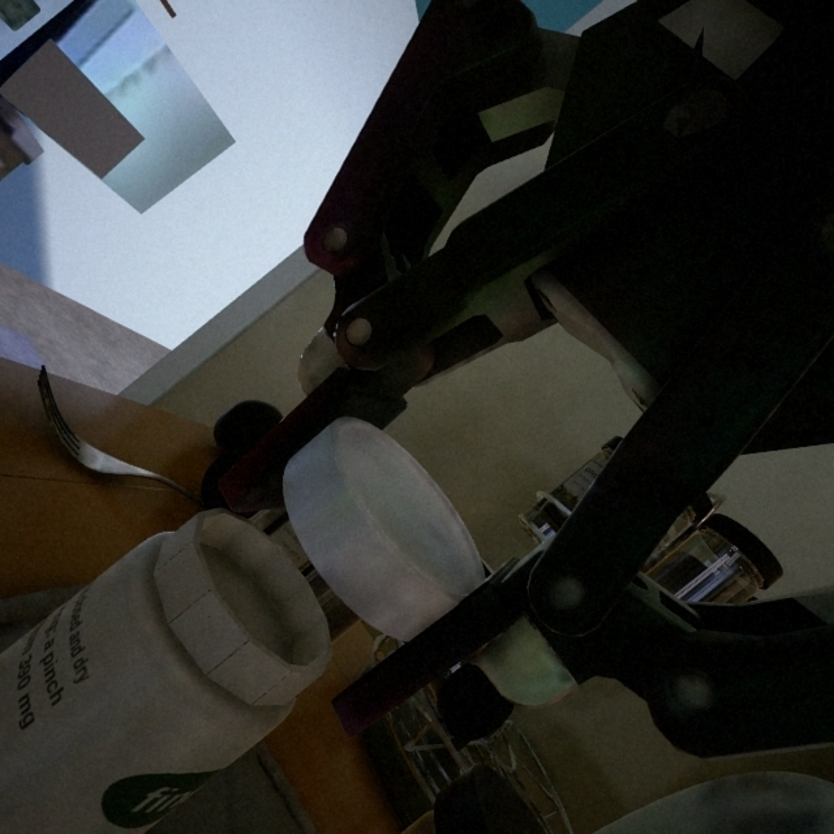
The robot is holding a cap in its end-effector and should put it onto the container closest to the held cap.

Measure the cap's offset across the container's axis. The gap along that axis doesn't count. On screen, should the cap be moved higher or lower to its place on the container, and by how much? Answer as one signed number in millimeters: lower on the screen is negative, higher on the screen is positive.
+4.8 mm
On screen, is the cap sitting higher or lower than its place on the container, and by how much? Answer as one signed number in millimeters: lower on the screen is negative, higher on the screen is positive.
-4.8 mm
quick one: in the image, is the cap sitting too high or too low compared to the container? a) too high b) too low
b
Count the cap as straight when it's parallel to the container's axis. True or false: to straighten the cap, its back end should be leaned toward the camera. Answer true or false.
false
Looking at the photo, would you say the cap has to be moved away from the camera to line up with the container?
No
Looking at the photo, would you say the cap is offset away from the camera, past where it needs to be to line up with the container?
Yes
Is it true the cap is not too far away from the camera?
No
